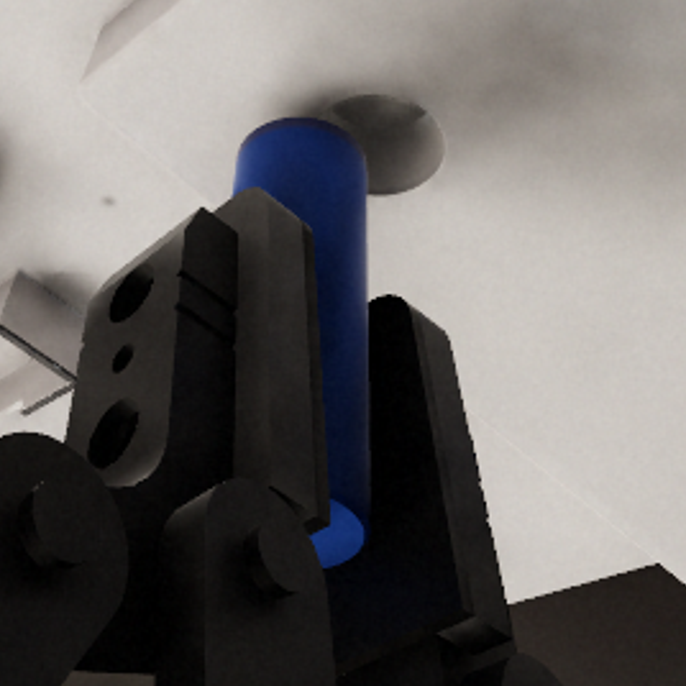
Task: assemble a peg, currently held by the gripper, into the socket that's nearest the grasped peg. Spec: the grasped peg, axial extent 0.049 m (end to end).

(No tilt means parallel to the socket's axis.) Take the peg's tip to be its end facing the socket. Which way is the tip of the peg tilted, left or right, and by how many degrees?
Left, 3 degrees
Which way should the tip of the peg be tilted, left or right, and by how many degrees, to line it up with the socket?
Right, 3 degrees
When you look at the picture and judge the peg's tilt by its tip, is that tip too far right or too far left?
The tip is too far left.
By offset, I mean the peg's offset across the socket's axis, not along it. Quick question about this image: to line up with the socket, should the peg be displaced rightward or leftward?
It should be displaced rightward.
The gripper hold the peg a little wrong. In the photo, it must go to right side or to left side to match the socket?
Right side
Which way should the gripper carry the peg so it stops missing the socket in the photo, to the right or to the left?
It should carry it to the right.
